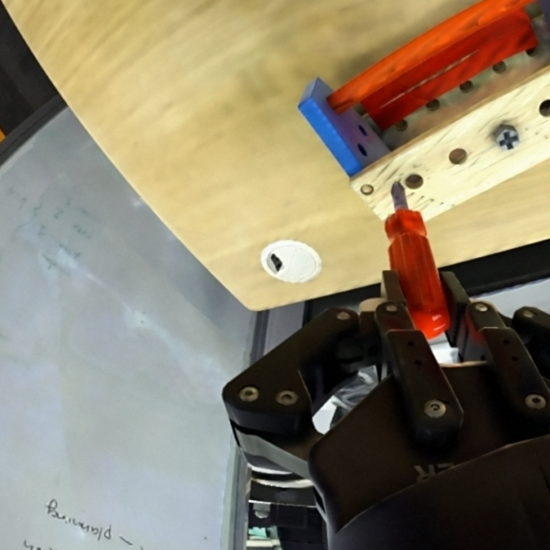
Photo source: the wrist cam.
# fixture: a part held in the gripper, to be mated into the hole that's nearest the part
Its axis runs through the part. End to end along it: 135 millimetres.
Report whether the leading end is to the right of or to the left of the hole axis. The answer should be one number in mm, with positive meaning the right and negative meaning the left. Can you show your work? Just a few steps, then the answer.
Leading end at x=396, y=183, hole at x=414, y=182
Gap along the axis ≈ 17.3 mm
Pushed straight in, it lands at x=394, y=170
Its miss has a component of 17.9 px to the left
Scale that way ≈ 1.27 px/mm
Offset = 17.9 / 1.27 = 14.1 mm
Final answer: -14.1

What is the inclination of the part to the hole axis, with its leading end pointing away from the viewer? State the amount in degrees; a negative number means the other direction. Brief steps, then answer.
If it were straight, the part would be seen about 35° from end-on
It's seen about 28° from end-on
Its tail end leans 35 - 28 = 7° toward the viewer, so its leading end points away from the viewer
Final answer: 7

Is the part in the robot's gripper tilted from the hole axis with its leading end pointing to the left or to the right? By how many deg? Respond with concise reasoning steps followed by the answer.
Leading end at x=396, y=183
50 mm back along its center line: x=403, y=220
If it were straight, that would be at x=401, y=228
The difference has a component of 3.3 px to the right
At about 1.61 px/mm, that's 3.3 / 1.61 = 2.0 mm
Its tail end leans asin(2.0 / 50) = 2° that way, so its leading end points to the left
Final answer: left, 2°

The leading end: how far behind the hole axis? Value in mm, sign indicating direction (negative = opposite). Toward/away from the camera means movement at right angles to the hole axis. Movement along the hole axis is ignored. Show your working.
Leading end at x=396, y=183, hole at x=414, y=182
Gap along the axis ≈ 17.3 mm
Pushed straight in, it lands at x=394, y=170
Its miss has a component of 14.4 px toward the viewer
Scale that way ≈ 1.05 px/mm
Offset = 14.4 / 1.05 = 13.7 mm
Final answer: -13.7
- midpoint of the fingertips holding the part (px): x=416, y=287
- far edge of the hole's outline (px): x=415, y=189
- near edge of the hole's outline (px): x=413, y=174
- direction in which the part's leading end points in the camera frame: [-0.02, -0.64, 0.77]
